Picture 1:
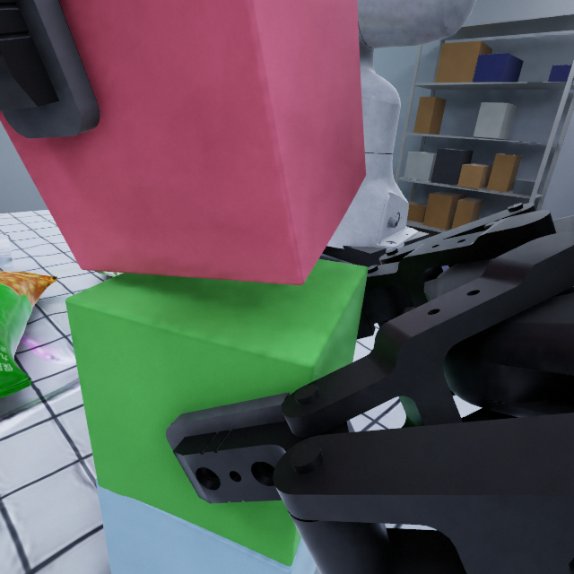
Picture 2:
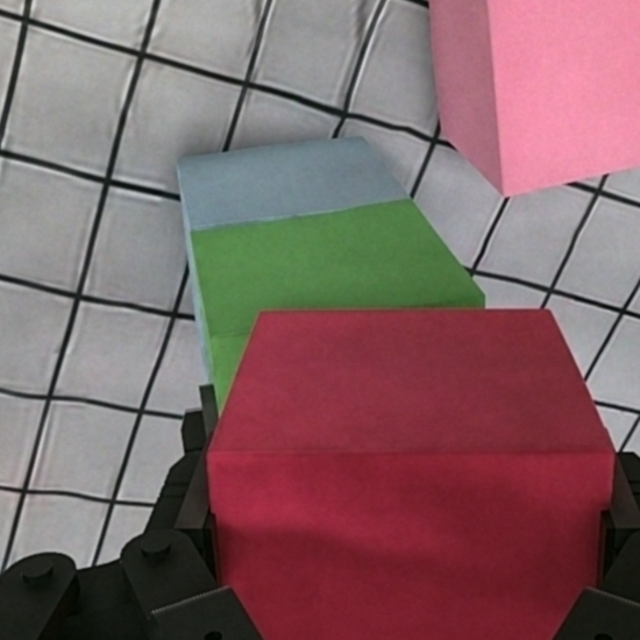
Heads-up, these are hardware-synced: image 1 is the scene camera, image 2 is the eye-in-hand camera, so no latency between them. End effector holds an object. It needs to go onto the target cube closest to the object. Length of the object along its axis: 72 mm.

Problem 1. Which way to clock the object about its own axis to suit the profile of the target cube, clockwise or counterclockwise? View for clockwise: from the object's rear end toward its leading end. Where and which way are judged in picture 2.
Counterclockwise
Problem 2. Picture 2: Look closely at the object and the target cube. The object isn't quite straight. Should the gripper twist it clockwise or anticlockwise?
anticlockwise
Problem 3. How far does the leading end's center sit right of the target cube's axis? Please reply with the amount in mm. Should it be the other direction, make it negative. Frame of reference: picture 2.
+10.1
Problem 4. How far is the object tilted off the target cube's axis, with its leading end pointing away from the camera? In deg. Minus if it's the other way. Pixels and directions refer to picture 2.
+14
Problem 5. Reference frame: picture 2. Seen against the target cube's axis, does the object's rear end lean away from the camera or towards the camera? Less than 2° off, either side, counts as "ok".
Towards
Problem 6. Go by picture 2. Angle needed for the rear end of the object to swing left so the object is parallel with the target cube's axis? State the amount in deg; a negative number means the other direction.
-12
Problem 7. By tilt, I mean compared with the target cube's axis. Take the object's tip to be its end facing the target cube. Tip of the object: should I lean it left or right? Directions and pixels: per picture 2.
Left.
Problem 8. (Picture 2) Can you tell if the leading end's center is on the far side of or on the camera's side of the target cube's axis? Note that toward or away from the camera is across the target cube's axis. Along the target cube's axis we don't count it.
Camera's side
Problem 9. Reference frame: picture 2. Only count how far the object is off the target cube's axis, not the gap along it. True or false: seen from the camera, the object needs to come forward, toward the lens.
False
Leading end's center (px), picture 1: (238, 219)
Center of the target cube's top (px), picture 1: (242, 278)
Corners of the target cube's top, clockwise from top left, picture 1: (60, 297), (207, 236), (369, 265), (314, 365)
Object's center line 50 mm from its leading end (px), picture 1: (190, 40)
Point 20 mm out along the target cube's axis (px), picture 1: (243, 216)
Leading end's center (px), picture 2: (405, 438)
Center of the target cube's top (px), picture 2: (358, 427)
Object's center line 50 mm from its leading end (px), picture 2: (405, 553)
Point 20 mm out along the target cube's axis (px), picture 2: (376, 472)
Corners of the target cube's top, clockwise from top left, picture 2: (208, 337), (488, 293), (483, 502), (238, 550)
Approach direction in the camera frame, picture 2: [-0.22, -0.46, 0.86]
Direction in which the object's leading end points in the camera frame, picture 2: [0.05, -0.34, 0.94]
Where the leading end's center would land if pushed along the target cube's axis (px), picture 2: (388, 403)
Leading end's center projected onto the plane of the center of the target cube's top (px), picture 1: (237, 266)
